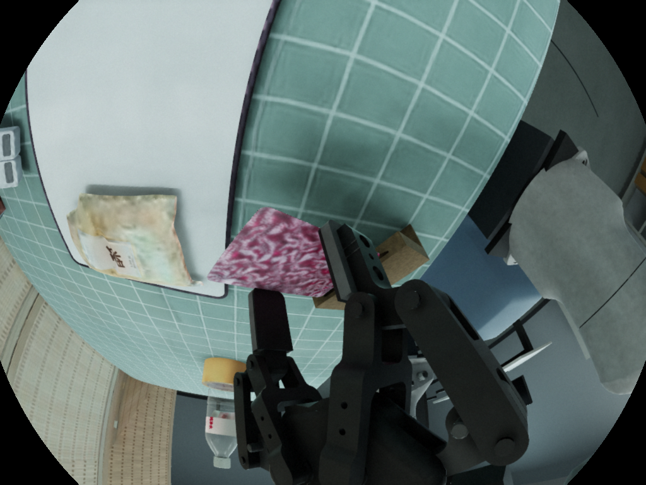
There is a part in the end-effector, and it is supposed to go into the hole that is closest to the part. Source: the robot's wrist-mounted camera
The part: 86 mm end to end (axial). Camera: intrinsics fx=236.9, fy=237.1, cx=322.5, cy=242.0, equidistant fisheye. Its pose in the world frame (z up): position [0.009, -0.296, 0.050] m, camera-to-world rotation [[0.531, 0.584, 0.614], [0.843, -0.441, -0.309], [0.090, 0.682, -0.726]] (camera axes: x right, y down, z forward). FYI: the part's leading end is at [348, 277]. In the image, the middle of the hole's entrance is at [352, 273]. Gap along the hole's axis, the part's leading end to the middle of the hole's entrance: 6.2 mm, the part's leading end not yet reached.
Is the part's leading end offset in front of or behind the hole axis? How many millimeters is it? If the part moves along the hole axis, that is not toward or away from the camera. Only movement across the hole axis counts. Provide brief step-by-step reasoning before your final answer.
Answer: Leading end at [348, 277], hole at [352, 273]
Gap along the axis ≈ 6.2 mm
Pushed straight in, it lands at [353, 278]
Its miss has a component of 2.3 px toward the viewer
Scale that way ≈ 1.15 px/mm
Offset = 2.3 / 1.15 = 2.0 mm
So: 2.0 mm in front
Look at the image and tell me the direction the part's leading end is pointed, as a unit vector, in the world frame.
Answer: [0.93, 0.24, -0.28]
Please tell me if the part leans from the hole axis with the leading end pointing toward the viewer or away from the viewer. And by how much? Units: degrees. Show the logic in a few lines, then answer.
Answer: If it were straight, the part would be seen about 38° from end-on
It's seen about 37° from end-on
Its back end leans 38 - 37 = 1° toward the viewer, so its leading end points away from the viewer
So: 1° away
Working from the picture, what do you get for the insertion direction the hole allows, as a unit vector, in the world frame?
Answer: [0.93, 0.25, -0.27]
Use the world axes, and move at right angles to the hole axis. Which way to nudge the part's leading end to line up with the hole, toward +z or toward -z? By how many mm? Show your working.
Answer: Move toward the bottom of the picture ≈ -2.9 mm, along [0.37, -0.60, 0.71]
Move away from the viewer ≈ 2.0 mm, along [0.02, -0.76, -0.65]
z: -2.9 × 0.71 + 2.0 × -0.65 = -3.4 mm
So: 3.4 mm -z
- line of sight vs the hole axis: 37°
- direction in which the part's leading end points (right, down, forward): [0.67, 0.24, 0.70]
